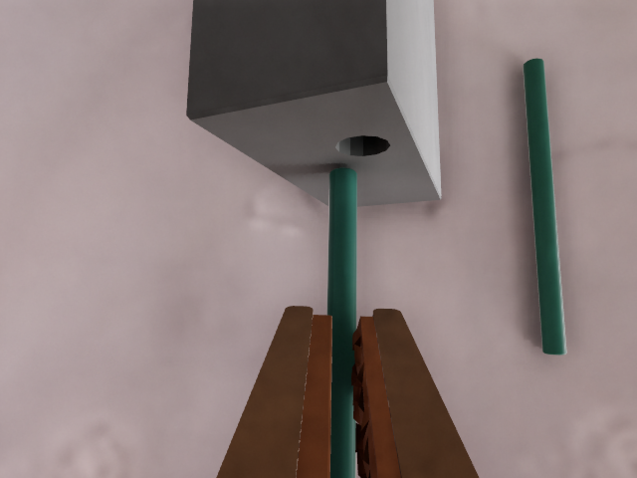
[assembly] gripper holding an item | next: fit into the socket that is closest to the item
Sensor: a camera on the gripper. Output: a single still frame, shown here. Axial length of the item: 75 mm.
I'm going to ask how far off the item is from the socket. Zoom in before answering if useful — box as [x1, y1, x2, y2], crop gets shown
[220, 80, 460, 320]
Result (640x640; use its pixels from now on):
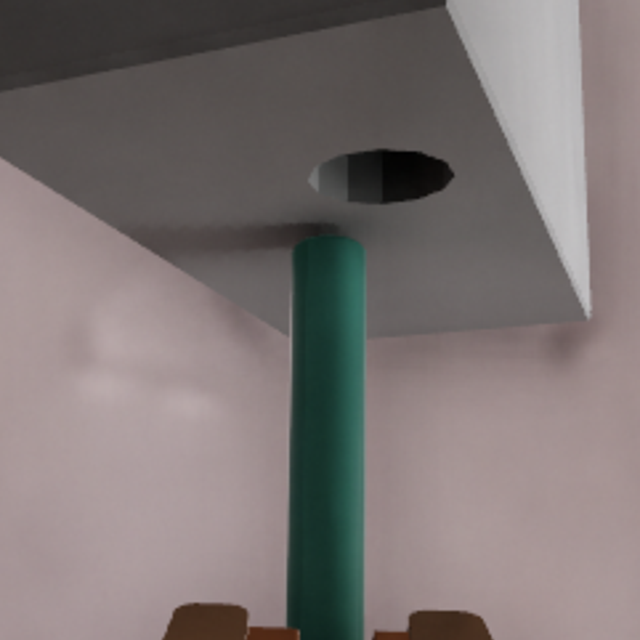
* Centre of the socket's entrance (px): [380, 178]
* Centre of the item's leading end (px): [329, 246]
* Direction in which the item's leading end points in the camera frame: [0.02, -0.98, 0.22]
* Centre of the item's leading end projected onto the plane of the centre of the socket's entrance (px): [329, 231]
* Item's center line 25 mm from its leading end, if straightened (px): [329, 621]

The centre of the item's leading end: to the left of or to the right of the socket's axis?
Left

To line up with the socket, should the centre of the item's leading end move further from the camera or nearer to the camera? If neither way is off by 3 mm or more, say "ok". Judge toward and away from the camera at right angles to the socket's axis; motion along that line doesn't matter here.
Nearer

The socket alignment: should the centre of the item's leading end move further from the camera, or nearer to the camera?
Nearer

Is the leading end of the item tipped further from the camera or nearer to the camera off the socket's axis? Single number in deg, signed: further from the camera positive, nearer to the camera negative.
3.7

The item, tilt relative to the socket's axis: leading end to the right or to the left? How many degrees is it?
Right, 0.7°
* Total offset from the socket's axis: 10 mm
